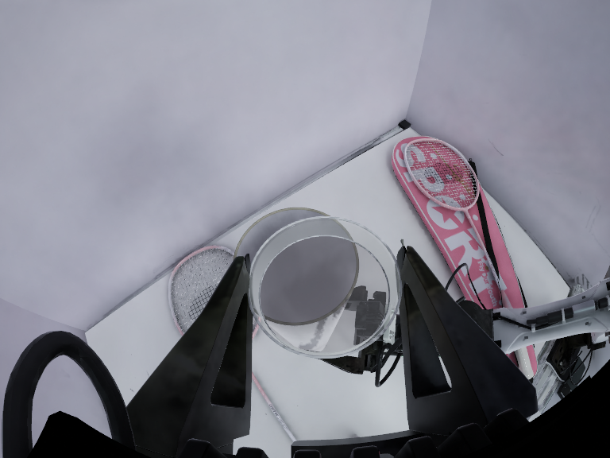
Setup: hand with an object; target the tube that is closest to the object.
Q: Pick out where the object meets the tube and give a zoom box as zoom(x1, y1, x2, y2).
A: zoom(230, 120, 550, 440)
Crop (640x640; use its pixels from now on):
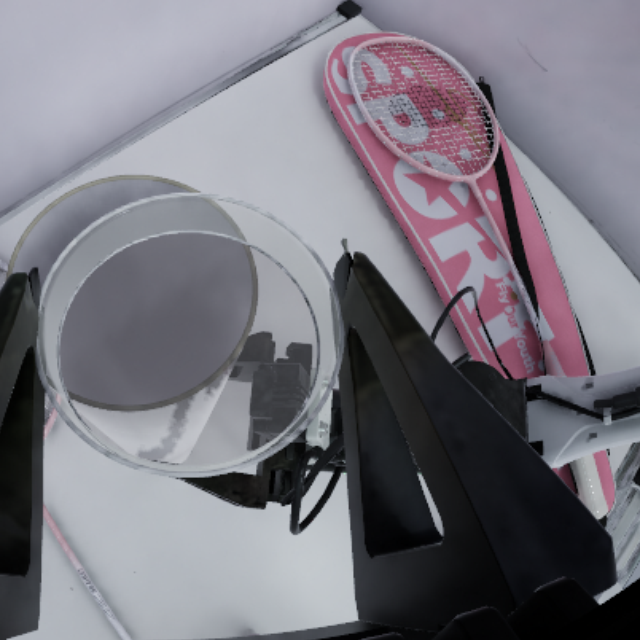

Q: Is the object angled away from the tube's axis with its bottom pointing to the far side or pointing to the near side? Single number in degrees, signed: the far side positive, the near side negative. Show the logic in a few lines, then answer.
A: If it were straight, the object would be seen about 16° from end-on
It's seen about 22° from end-on
Its upper end leans 22 - 16 = 6° to the far side, so its bottom points to the near side
So: -6

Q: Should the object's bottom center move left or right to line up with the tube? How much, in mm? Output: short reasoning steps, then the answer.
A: Bottom at [188, 341], tube at [128, 282]
Gap along the axis ≈ 4.7 mm
Pushed straight in, it lands at [188, 346]
Its miss has a component of 52.9 px right
Scale that way ≈ 4.11 px/mm
Offset = 52.9 / 4.11 = 12.9 mm
So: left, 12.9 mm

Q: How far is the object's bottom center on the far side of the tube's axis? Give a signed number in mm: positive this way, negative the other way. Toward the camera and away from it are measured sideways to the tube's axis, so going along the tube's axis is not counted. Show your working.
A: Bottom at [188, 341], tube at [128, 282]
Gap along the axis ≈ 4.7 mm
Pushed straight in, it lands at [188, 346]
Its miss has a component of 70.3 px to the near side
Scale that way ≈ 3.86 px/mm
Offset = 70.3 / 3.86 = 18.2 mm
So: -18.2
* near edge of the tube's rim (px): [138, 405]
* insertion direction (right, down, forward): [0.04, 0.49, 0.87]
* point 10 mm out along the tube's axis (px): [125, 265]
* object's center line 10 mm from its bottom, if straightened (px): [189, 328]
